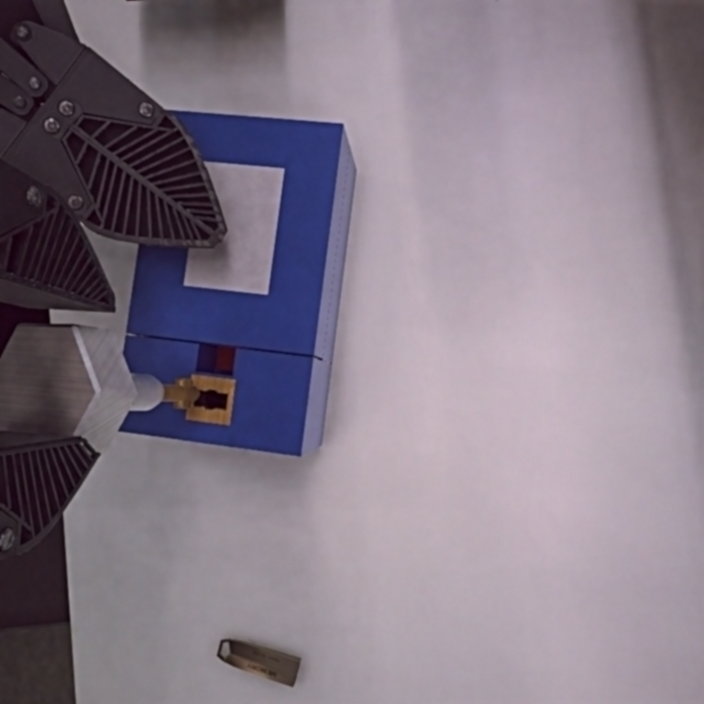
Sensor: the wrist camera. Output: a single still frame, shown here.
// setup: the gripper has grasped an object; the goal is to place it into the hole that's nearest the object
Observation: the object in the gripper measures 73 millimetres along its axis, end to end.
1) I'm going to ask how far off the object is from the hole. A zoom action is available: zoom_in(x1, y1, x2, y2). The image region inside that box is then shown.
zoom_in(120, 310, 280, 470)
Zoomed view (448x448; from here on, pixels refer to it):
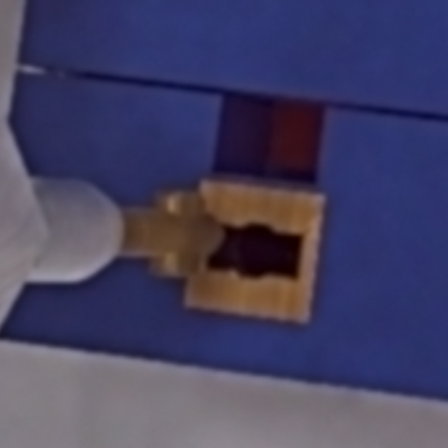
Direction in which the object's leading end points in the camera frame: [0.36, 0.08, 0.93]
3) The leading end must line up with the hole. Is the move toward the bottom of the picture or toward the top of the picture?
Down
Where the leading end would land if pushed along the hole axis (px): [233, 234]
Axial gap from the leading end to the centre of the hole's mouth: 7 mm
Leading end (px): [215, 234]
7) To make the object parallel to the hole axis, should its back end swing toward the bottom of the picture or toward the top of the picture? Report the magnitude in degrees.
Down, 1 degree
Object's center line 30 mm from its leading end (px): [66, 230]
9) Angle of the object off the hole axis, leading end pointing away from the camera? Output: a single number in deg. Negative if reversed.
-15
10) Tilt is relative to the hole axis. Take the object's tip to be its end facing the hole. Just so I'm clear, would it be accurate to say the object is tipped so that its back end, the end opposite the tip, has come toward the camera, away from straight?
No
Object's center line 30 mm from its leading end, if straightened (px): [126, 233]
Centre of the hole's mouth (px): [253, 250]
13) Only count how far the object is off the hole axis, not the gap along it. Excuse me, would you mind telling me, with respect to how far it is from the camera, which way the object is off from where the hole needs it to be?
Too far from the camera
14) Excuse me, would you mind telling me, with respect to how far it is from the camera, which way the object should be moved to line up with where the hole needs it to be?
Nearer the camera
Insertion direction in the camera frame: [0.11, 0.07, 0.99]
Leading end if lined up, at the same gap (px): [236, 251]
